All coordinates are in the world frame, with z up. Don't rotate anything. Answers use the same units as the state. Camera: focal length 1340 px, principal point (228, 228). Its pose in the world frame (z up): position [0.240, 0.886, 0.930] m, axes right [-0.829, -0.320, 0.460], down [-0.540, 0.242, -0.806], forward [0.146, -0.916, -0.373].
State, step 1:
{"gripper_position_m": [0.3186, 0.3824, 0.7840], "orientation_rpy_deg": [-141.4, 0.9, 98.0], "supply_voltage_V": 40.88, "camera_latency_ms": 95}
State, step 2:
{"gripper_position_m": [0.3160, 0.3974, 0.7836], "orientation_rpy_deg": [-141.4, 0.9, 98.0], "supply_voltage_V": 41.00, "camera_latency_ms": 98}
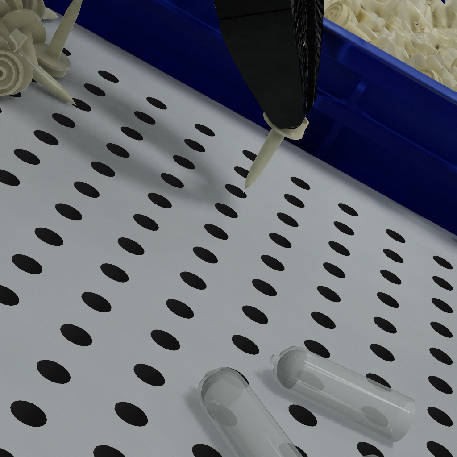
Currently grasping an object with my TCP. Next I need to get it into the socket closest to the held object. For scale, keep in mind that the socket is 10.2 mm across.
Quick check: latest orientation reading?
[-141.4, 0.9, 98.0]
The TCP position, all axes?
[0.3160, 0.3974, 0.7836]
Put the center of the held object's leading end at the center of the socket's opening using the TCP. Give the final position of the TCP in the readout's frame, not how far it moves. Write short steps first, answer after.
Now at [0.3160, 0.3974, 0.7836]
Move by [0.0019, 0.0021, -0.0092]
x: 0.3160 + 0.0019 = 0.3179
y: 0.3974 + 0.0021 = 0.3995
z: 0.7836 - 0.0092 = 0.7744
So: [0.3179, 0.3995, 0.7744]
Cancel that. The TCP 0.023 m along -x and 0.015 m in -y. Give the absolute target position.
[0.2930, 0.3824, 0.7836]
